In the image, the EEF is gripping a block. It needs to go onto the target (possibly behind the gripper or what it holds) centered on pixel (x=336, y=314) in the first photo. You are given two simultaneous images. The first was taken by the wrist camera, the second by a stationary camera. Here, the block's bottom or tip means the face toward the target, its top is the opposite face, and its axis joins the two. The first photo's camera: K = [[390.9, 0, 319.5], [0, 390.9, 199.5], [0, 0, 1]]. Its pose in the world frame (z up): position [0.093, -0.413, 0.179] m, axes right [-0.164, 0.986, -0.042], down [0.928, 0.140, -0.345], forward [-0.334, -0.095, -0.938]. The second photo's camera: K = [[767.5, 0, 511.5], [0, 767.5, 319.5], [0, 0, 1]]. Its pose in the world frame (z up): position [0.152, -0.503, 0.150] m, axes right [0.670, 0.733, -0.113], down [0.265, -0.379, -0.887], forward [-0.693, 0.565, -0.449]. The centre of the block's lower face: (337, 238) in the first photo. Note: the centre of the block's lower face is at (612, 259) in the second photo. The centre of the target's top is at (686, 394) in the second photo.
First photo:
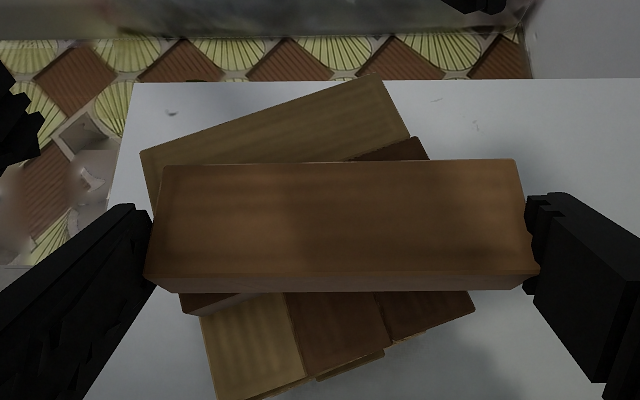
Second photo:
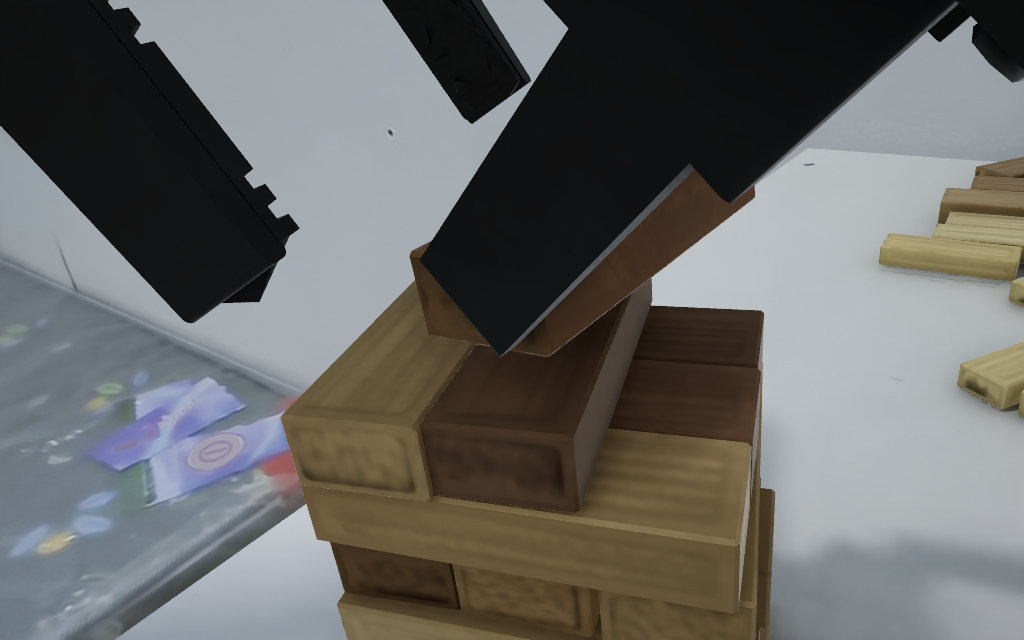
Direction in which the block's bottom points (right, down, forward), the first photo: [0.04, 0.43, 0.90]
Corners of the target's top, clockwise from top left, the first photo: (279, 286), (361, 256), (396, 343), (308, 377)
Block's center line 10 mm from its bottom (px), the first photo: (337, 220)
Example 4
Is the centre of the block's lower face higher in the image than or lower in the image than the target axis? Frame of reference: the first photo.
Higher
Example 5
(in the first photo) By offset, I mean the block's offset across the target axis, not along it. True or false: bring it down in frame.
True
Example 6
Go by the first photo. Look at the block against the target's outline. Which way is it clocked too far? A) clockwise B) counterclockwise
A
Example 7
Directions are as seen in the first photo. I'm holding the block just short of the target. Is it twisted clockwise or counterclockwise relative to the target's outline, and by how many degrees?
Clockwise, 19.4 degrees.
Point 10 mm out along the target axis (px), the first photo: (336, 311)
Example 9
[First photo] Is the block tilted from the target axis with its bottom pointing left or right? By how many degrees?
Left, 0.3°
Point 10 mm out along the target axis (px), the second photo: (686, 342)
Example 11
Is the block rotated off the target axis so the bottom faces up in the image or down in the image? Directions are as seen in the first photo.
Down
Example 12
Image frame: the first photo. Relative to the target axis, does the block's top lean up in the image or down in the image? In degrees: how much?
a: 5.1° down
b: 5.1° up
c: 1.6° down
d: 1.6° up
b
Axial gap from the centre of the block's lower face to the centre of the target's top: 21.9 mm
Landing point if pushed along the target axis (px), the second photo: (618, 373)
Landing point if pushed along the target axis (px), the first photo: (337, 260)
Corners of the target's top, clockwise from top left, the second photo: (632, 356), (760, 364), (754, 441), (606, 427)
